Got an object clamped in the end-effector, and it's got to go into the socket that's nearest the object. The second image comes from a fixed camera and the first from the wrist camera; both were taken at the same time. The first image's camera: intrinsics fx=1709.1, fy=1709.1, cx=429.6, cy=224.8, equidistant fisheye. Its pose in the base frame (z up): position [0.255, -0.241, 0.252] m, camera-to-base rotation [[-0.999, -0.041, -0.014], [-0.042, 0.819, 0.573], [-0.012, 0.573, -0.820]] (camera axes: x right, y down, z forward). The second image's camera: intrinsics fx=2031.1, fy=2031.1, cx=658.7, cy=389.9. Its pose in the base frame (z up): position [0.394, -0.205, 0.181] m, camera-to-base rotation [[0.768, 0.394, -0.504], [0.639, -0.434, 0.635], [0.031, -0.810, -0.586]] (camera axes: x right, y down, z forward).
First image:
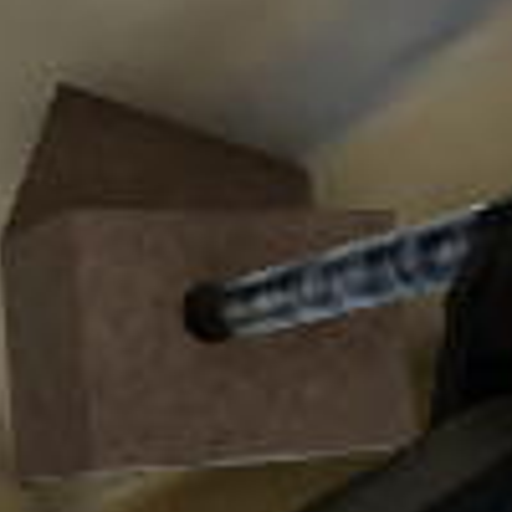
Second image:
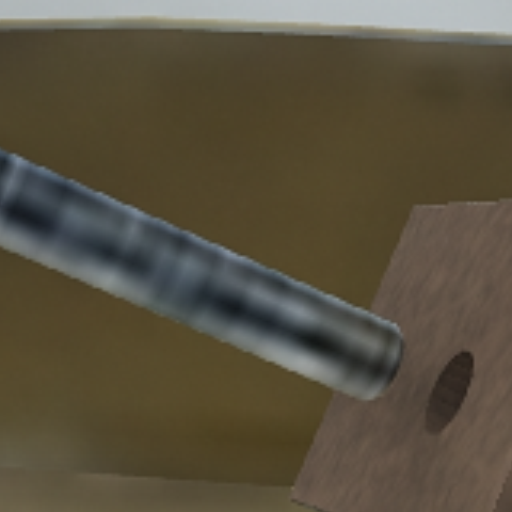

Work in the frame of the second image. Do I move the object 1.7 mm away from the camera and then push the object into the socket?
No. That move goes the wrong way. Tilt the object's tail end 3.6° towards the camera, pivoting on its leading end. Move the object 1.7 mm towards the camera. Then slide it straight in.
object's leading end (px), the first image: (240,307)
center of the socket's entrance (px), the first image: (209,313)
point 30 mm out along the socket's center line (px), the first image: (323,281)
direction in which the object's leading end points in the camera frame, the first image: [-0.62, 0.19, 0.76]
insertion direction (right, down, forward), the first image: [-0.57, 0.18, 0.80]
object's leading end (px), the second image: (389,367)
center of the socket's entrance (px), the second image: (448,392)
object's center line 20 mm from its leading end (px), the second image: (193,281)
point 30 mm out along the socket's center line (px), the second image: (158,260)
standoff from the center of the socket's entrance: 5.8 mm
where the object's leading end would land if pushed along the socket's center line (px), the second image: (442,391)
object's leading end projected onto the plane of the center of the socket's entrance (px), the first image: (220,313)
